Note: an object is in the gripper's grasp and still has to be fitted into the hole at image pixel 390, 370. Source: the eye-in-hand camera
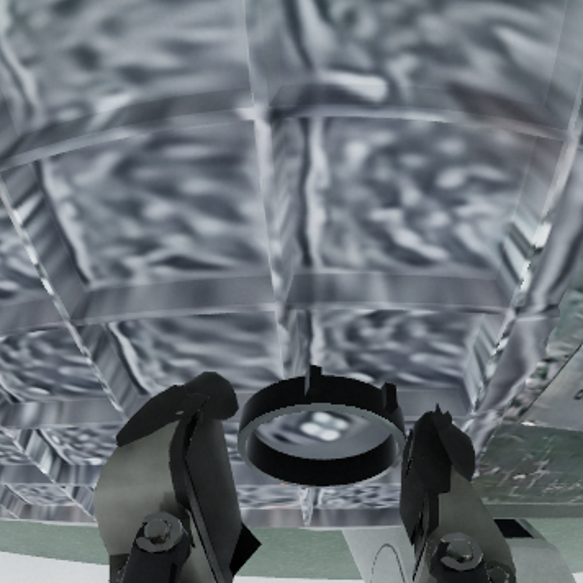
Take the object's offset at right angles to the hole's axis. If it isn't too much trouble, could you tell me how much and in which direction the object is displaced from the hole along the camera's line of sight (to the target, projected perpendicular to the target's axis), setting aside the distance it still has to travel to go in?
9.8 mm toward the camera
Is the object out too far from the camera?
No
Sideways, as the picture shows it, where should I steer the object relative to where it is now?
Further right
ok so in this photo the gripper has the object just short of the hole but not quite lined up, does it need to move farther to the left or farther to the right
farther to the right
